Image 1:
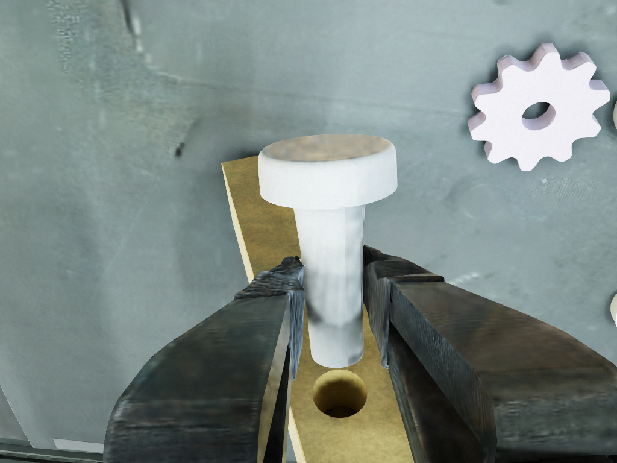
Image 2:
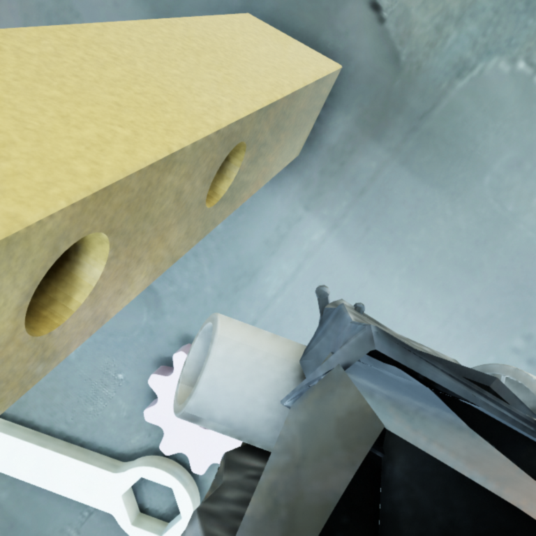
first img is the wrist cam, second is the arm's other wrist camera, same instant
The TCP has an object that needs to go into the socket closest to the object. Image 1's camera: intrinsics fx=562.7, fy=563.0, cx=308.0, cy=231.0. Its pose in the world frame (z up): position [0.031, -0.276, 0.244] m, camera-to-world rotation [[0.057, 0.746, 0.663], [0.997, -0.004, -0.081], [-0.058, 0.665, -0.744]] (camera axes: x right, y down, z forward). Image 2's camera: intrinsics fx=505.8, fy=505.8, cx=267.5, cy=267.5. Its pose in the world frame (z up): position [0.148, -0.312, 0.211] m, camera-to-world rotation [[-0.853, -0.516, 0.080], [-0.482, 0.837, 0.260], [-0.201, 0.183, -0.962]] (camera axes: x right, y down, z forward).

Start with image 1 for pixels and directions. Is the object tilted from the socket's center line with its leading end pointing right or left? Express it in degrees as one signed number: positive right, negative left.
1
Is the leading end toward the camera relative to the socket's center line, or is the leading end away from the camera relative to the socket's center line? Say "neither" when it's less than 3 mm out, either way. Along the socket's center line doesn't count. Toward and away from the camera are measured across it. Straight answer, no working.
neither
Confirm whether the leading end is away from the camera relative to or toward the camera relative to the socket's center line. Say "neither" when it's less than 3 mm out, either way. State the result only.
neither
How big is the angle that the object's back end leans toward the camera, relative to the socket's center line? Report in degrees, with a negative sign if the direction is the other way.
-21
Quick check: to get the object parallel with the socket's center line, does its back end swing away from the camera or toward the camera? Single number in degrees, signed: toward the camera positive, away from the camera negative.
21
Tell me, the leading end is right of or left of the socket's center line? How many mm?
0.2 mm left
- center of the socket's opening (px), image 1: [339, 392]
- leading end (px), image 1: [337, 353]
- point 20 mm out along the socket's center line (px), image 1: [338, 350]
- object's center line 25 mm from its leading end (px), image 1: [332, 267]
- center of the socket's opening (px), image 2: [70, 284]
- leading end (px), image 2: [194, 362]
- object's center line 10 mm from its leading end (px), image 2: [263, 388]
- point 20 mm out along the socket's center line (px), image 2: [199, 365]
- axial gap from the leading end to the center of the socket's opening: 19.3 mm
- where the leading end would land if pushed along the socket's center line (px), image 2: [69, 283]
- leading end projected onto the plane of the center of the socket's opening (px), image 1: [338, 393]
